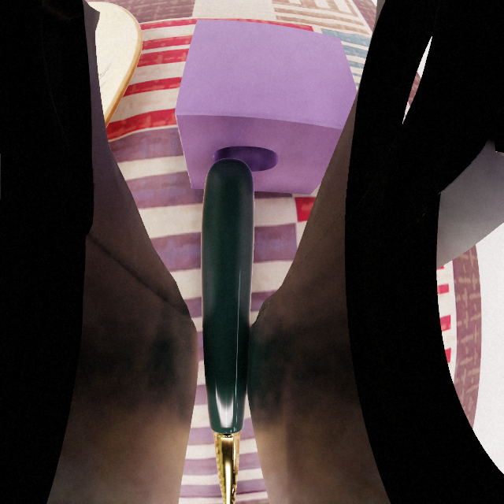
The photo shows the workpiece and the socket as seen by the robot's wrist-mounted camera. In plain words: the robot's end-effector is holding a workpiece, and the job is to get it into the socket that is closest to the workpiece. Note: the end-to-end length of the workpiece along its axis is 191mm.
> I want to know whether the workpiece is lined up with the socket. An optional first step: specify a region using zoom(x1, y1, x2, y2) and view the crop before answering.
zoom(130, 80, 320, 270)
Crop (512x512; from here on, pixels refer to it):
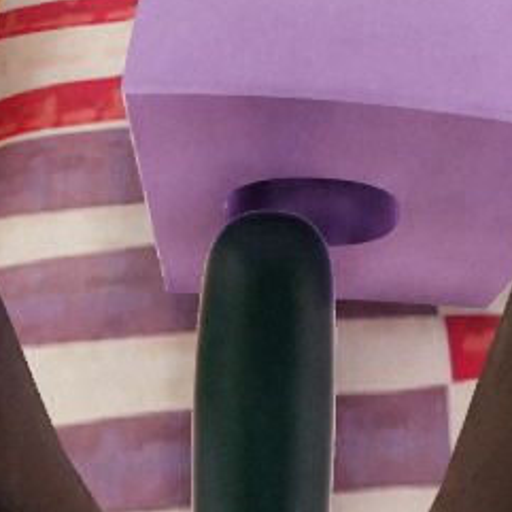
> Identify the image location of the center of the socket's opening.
[312, 214]
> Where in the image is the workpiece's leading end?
[271, 217]
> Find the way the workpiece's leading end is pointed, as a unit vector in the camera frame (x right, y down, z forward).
[0.01, -0.99, 0.16]
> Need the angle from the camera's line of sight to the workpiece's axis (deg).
61 degrees
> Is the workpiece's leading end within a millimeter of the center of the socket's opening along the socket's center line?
Yes
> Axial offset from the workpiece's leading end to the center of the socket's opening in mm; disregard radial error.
0.3 mm
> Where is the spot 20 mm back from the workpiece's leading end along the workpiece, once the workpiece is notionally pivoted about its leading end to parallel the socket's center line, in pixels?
[265, 376]
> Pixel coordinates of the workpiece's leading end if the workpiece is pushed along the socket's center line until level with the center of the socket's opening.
[271, 215]
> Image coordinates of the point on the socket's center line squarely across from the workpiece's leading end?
[312, 216]
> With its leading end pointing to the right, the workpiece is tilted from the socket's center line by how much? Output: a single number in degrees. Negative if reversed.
0
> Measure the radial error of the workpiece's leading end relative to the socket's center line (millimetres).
4.9 mm
